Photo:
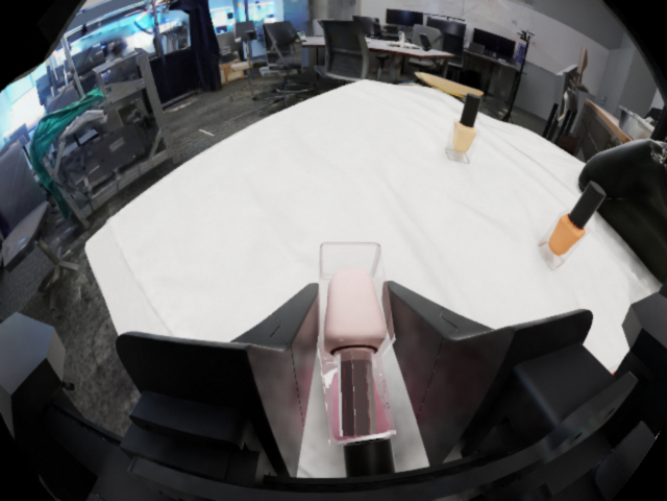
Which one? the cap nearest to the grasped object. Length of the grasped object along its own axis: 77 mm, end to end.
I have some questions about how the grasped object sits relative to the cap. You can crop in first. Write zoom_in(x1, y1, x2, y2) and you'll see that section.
zoom_in(280, 310, 430, 460)
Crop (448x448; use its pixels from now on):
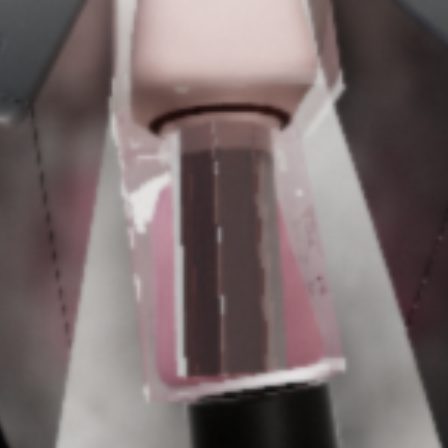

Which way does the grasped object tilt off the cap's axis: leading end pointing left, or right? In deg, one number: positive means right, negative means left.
-5

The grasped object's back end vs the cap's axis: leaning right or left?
Right

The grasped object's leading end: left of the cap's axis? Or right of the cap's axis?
Left

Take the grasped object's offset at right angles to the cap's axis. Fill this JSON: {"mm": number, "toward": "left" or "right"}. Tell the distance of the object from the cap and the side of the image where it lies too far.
{"mm": 2.5, "toward": "left"}

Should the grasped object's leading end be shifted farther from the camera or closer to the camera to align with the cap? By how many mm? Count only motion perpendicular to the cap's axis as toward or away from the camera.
Can't tell exactly from this view: probably between 6.0 mm closer and 19.0 mm farther. A closer look or another angle would help.
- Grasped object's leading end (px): (232, 374)
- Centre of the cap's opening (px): (256, 391)
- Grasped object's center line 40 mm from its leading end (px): (217, 68)
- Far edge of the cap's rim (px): (255, 387)
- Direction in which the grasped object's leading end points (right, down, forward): [0.02, 0.77, -0.63]
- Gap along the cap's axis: 2.5 mm
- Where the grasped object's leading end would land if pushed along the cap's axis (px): (234, 394)
